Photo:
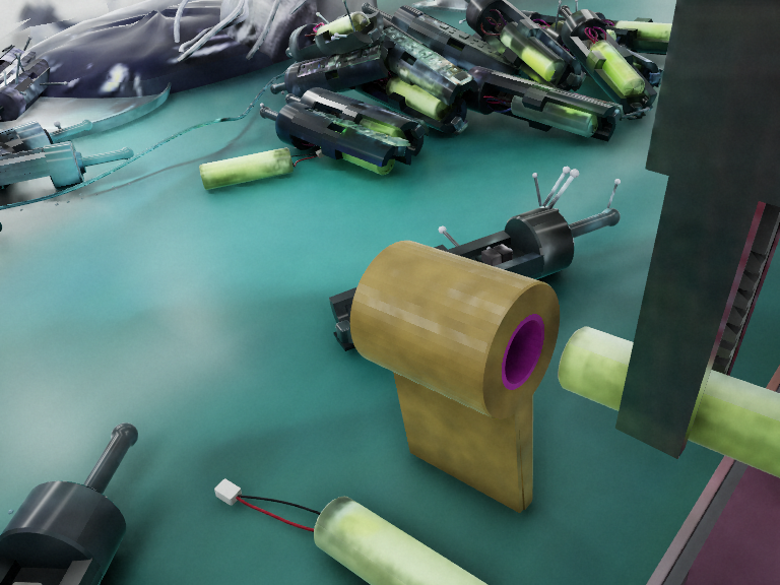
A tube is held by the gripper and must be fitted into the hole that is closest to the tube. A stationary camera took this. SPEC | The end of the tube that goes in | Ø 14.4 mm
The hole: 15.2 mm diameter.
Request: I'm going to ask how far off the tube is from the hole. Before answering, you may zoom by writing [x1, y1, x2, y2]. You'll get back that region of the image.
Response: [350, 155, 780, 585]
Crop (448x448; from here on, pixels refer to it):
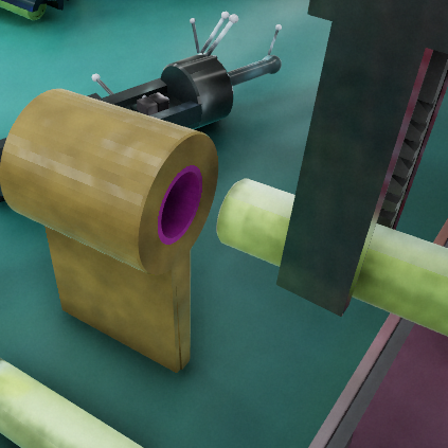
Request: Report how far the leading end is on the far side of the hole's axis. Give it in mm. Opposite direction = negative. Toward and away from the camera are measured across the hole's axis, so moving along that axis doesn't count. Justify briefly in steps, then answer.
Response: Leading end at (230, 209), hole at (180, 205)
Gap along the axis ≈ 10.1 mm
Pushed straight in, it lands at (188, 193)
Its miss has a component of 3.2 px away from the camera
Scale that way ≈ 1.96 px/mm
Offset = 3.2 / 1.96 = 1.6 mm
Final answer: 1.6
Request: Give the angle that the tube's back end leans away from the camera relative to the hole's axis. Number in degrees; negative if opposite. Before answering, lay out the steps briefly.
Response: If it were straight, the tube would be seen about 69° from end-on
It's seen about 69° from end-on
Its back end leans 69 - 69 = 0°
Final answer: 0
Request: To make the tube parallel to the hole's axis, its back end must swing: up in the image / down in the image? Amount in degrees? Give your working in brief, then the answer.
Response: Leading end at (230, 209)
30 mm back along its center line: (377, 265)
If it were straight, that would be at (377, 264)
The difference has a component of 0.8 px down in the image
At about 5.41 px/mm, that's 0.8 / 5.41 = 0.1 mm
Its back end leans asin(0.1 / 30) = 0° that way
Final answer: 0 degrees
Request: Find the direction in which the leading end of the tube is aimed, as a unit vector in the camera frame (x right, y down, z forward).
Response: [-0.75, -0.29, 0.59]
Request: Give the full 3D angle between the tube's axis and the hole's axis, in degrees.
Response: 1 degree
